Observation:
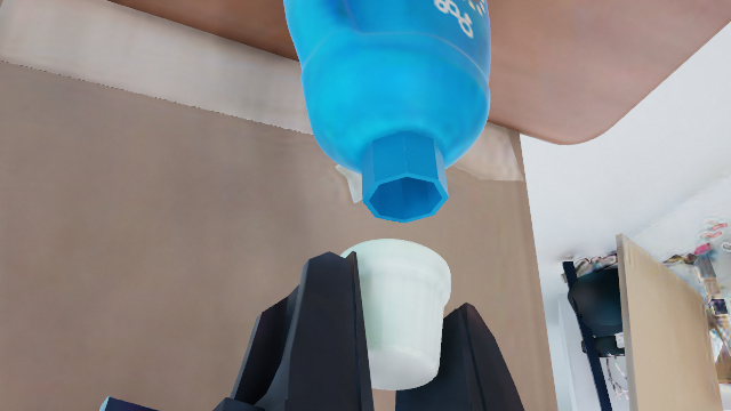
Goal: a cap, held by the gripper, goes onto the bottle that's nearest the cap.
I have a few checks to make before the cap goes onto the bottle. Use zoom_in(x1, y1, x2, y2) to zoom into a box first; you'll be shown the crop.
zoom_in(190, 61, 540, 411)
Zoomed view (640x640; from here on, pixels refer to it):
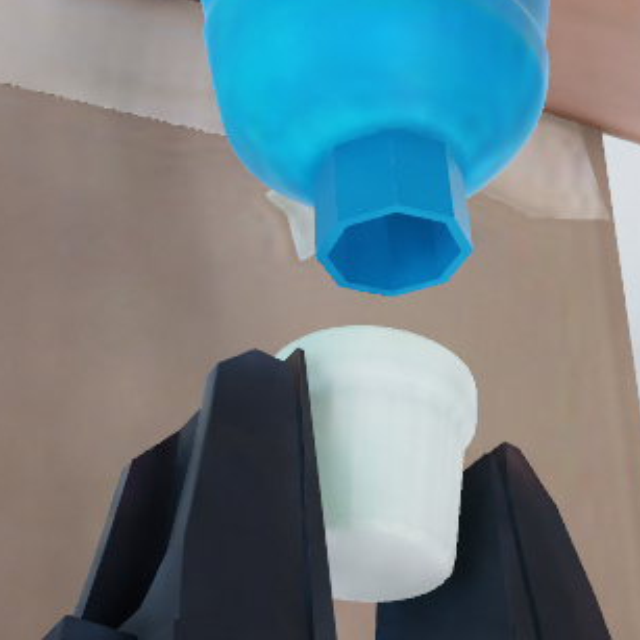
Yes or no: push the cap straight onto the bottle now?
No. Tilt the cap's rear end 6 degrees to the right and 5 degrees further from the camera, pivoting on its leading end. Shift the cap 4 mm to the right and 2 mm nearer to the camera. Then slide it straight on.
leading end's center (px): [369, 384]
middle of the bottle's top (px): [394, 253]
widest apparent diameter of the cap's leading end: 211 px
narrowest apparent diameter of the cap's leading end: 116 px
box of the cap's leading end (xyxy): [265, 321, 475, 437]
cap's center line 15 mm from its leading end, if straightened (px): [377, 499]
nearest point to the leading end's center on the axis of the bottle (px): [404, 375]
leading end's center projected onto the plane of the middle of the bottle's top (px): [362, 262]
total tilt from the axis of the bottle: 7 degrees
